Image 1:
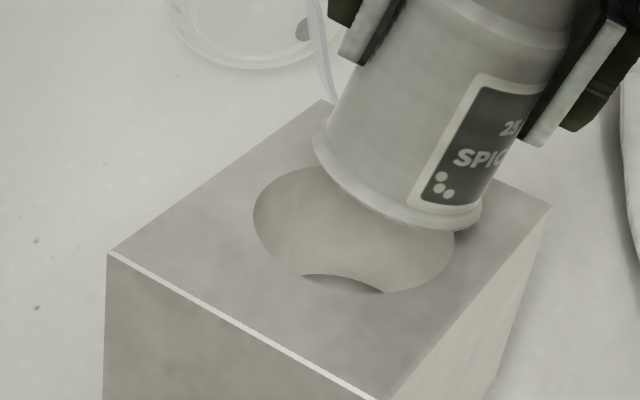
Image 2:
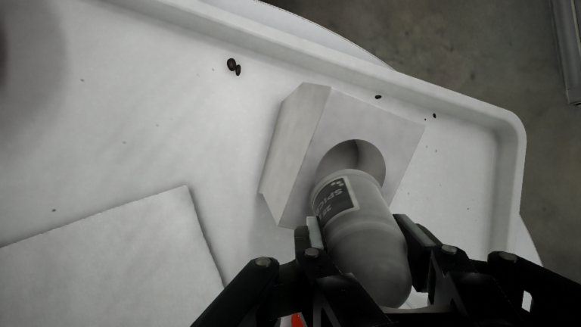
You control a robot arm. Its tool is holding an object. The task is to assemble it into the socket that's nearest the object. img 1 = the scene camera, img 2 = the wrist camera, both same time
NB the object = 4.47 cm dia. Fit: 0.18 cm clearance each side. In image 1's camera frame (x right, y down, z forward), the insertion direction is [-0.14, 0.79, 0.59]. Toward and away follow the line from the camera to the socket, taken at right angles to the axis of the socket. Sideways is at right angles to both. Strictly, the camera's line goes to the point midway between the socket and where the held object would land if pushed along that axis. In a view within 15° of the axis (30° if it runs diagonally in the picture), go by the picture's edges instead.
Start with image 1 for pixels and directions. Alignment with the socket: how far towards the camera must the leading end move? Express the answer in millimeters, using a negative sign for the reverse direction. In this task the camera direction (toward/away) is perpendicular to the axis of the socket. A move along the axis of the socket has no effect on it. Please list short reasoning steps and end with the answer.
Image 1: leading end at (394, 176), socket at (354, 224)
Image 2: leading end at (345, 201), socket at (351, 177)
Let g be the gap along the axis, d the offset away from image 1's camera, and s the offset to the right in image 1
s ≈ 7.0 mm
In image 1 it looks 13.2 mm out along the axis: 0.79 g + 0.61 d - 0.01 s = 13.2
In image 2 it looks 13.5 mm across the axis (down is positive): 0.76 d + 0.65 s = 13.5
Solving: g = 7.7 mm, d = 11.8 mm
=> 11.8
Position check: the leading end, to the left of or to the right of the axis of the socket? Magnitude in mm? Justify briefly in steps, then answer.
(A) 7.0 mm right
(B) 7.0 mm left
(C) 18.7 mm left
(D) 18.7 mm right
Leading end at (394, 176), socket at (354, 224)
Gap along the axis ≈ 7.6 mm
Pushed straight in, it lands at (388, 201)
Its miss has a component of 28.9 px to the right
Scale that way ≈ 4.15 px/mm
Offset = 28.9 / 4.15 = 7.0 mm
=> A
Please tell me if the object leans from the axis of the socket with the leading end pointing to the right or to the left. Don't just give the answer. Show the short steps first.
Leading end at (394, 176)
30 mm back along its center line: (450, 73)
If it were straight, that would be at (418, 69)
The difference has a component of 32.7 px to the right
At about 4.43 px/mm, that's 32.7 / 4.43 = 7.4 mm
Its rear end leans asin(7.4 / 30) = 14° that way, so its leading end points to the left
=> left
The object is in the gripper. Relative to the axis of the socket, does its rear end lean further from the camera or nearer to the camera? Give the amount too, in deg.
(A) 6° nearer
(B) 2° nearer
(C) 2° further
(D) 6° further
D
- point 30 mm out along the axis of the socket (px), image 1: (376, 118)
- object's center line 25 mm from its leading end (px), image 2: (353, 225)
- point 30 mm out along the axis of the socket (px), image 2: (375, 196)
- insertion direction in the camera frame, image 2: [-0.26, -0.29, 0.92]
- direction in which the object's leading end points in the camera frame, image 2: [-0.02, -0.40, 0.91]
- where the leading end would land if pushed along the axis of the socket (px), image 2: (340, 196)
